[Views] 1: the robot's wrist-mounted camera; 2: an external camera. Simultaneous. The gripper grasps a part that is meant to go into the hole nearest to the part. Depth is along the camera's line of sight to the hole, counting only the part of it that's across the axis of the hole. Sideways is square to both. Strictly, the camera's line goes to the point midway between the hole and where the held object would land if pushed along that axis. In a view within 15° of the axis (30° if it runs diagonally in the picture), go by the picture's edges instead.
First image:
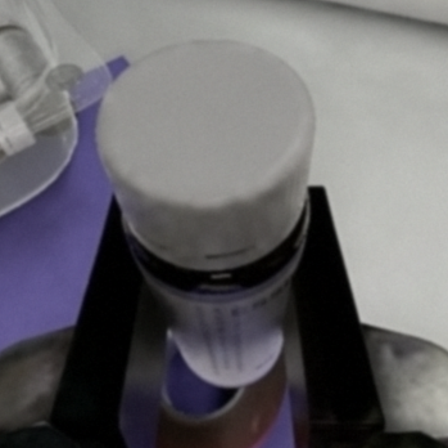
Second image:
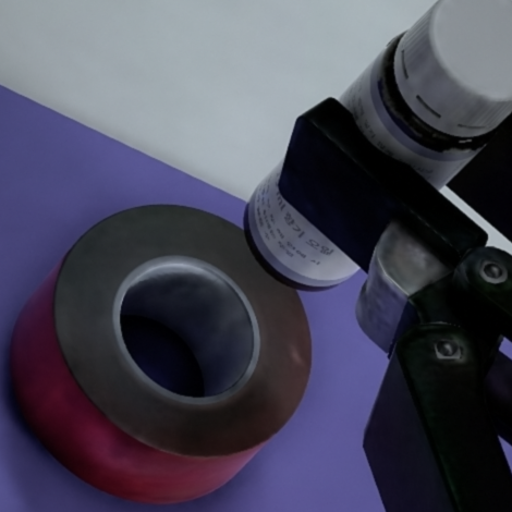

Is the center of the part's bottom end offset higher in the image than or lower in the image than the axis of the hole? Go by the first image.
Lower
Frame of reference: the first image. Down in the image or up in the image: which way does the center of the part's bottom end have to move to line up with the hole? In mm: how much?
1.2 mm up
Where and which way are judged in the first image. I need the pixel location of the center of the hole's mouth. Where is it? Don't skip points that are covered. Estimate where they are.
(199, 363)
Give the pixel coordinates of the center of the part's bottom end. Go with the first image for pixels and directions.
(230, 335)
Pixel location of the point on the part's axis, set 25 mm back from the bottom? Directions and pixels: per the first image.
(226, 297)
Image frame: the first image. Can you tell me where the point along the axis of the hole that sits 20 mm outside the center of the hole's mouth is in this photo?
(192, 345)
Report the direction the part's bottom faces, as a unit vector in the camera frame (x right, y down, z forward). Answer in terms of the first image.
[0.07, 0.56, 0.82]
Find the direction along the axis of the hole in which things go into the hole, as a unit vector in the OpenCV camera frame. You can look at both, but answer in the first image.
[0.07, 0.56, 0.82]
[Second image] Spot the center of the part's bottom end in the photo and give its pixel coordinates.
(299, 235)
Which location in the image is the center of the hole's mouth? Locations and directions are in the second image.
(188, 329)
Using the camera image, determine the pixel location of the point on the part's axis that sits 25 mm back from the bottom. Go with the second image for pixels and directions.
(357, 176)
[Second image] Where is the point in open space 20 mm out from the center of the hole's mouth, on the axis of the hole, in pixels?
(229, 286)
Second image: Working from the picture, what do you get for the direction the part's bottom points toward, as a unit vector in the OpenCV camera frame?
[-0.41, 0.39, 0.83]
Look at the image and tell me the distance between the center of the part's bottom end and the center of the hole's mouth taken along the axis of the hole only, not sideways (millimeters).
33.1
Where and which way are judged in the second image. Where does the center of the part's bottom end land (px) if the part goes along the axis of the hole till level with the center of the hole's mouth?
(229, 308)
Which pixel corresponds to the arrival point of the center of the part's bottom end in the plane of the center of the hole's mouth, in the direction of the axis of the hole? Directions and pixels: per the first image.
(234, 367)
